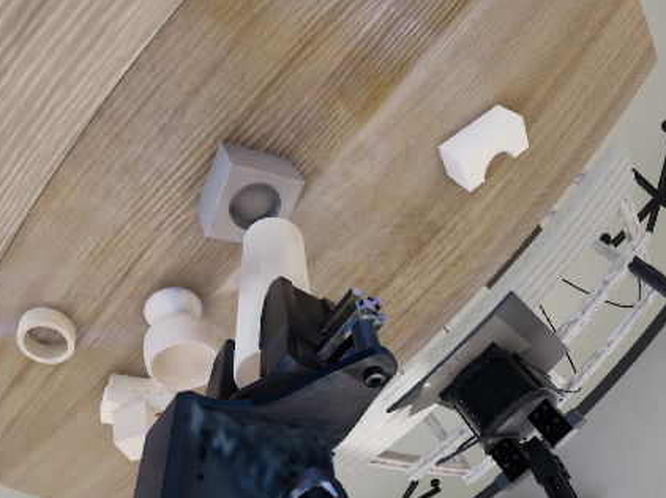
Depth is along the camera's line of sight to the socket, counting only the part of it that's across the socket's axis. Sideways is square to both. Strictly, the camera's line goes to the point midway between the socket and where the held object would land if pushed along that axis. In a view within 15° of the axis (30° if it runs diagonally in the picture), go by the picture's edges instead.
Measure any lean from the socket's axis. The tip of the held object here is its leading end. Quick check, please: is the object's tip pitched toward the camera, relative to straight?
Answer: No

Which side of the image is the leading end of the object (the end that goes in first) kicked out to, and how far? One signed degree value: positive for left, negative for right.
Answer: -13°

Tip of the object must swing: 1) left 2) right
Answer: 1
